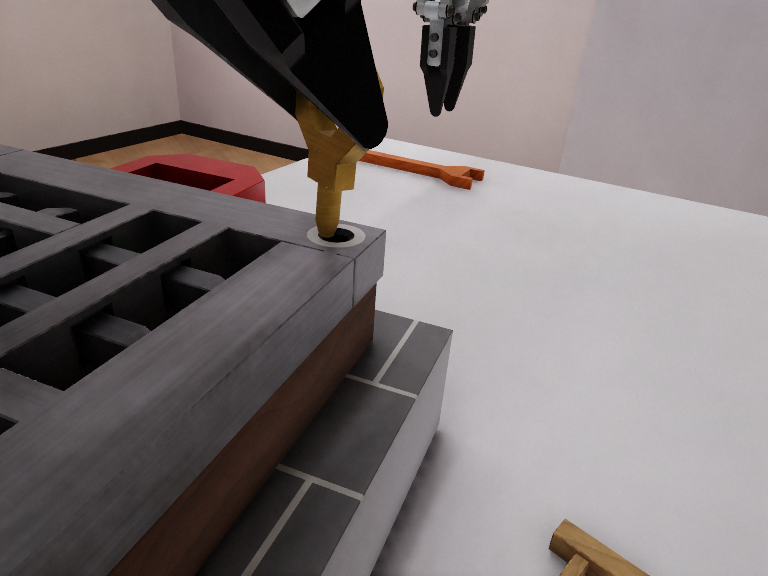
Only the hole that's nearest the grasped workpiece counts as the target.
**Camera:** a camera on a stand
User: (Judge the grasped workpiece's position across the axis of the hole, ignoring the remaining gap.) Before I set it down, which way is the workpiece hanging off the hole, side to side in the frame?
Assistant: Left

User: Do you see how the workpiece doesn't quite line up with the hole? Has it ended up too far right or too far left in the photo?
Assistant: It's ended up too far left.

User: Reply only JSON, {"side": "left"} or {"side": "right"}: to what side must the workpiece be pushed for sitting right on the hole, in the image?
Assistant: {"side": "right"}

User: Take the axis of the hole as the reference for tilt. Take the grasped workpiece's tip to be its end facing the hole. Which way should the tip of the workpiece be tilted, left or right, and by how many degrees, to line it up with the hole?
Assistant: Right, 3 degrees

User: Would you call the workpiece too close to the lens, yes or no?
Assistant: Yes
